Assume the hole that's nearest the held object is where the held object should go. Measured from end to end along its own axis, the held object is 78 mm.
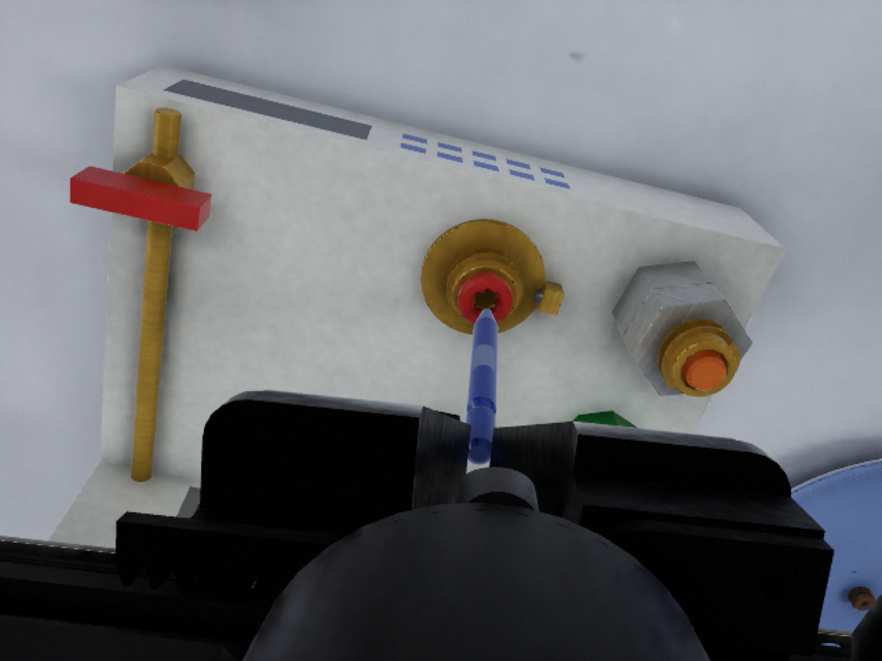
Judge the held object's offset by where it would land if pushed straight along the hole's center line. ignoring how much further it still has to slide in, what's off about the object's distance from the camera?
it's too far
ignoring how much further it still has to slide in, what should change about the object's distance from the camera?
make it closer
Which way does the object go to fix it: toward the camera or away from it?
Toward the camera, 2 mm.
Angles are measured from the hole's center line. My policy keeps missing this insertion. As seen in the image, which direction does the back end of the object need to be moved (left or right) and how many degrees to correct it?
Right, 4 degrees
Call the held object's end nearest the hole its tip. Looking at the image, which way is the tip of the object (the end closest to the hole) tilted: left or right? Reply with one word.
right
